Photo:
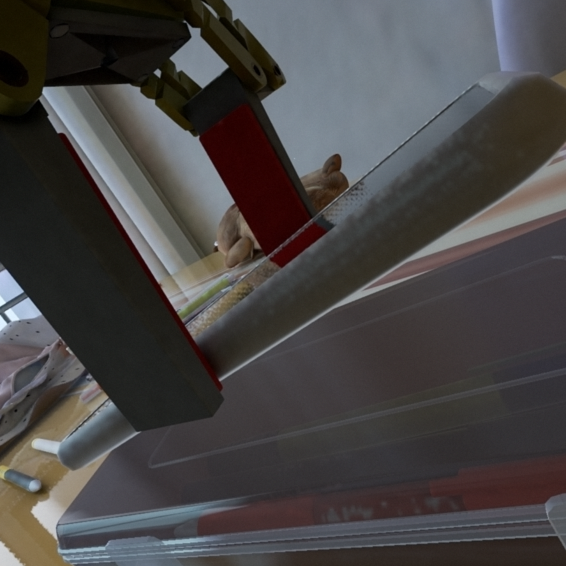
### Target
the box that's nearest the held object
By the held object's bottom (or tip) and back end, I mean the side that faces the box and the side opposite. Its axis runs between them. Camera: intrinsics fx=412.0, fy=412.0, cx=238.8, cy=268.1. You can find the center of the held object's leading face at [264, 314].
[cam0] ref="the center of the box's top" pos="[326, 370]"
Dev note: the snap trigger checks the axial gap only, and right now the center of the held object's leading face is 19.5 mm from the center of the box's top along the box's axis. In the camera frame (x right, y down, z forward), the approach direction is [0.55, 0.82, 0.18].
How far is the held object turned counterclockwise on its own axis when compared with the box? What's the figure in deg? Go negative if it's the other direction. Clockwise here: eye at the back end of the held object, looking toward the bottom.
-3
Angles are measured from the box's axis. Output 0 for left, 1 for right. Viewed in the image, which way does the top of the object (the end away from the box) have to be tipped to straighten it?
1
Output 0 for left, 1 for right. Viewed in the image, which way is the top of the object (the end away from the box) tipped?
0
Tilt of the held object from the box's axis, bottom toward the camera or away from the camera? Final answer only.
Toward
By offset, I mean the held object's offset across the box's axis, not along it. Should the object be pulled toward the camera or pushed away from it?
pulled
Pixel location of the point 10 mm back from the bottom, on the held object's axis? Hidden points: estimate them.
[241, 288]
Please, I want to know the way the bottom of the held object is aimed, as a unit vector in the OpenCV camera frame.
[0.66, 0.75, 0.02]
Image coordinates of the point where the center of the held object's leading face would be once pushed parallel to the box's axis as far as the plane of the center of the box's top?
[300, 368]
